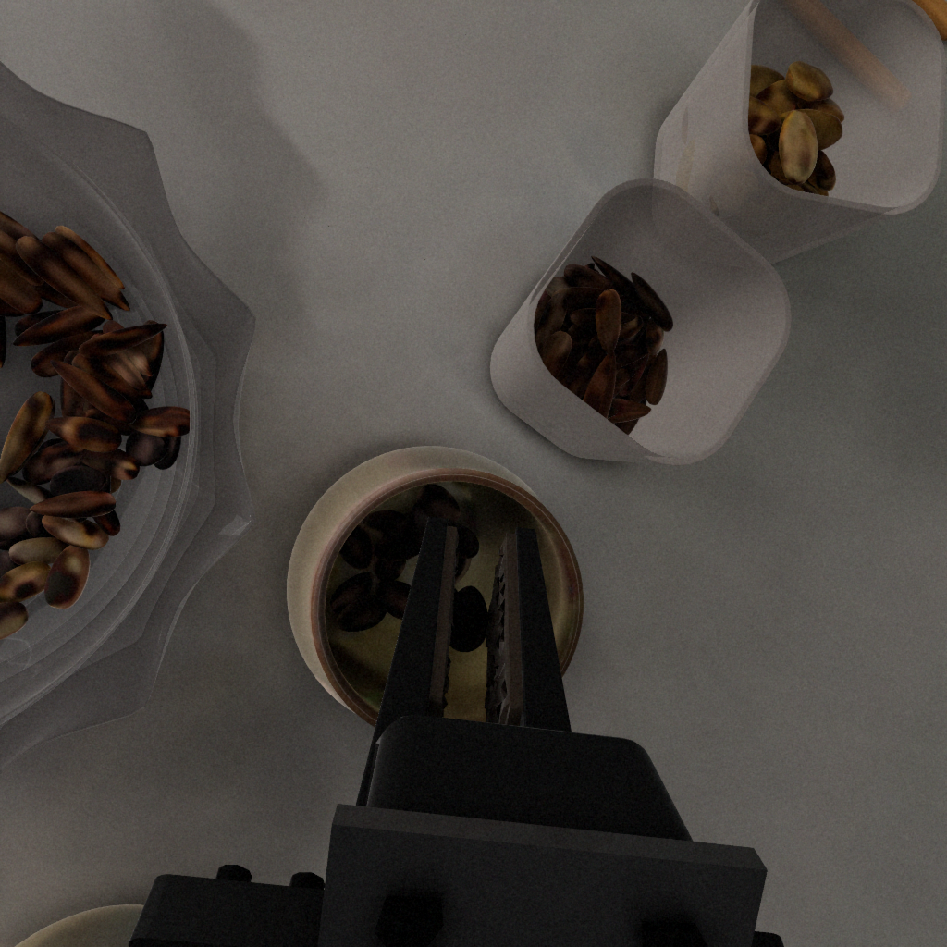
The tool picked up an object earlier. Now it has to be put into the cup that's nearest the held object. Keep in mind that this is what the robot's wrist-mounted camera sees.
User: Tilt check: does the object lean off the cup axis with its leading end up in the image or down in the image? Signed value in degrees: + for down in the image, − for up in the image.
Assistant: 4
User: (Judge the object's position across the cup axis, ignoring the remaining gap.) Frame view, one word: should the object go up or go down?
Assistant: up
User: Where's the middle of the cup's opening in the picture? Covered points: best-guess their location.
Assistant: [453, 607]
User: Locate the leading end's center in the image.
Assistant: [466, 618]
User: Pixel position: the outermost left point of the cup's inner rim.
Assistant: [322, 611]
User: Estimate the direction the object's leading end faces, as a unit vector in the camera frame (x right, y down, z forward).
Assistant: [-0.12, 0.09, 0.99]
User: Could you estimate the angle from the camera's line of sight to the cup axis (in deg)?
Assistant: 14
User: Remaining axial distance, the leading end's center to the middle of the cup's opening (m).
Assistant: Unclear from nearly end-on: about 0.000 to 0.012 m. A side view would help.
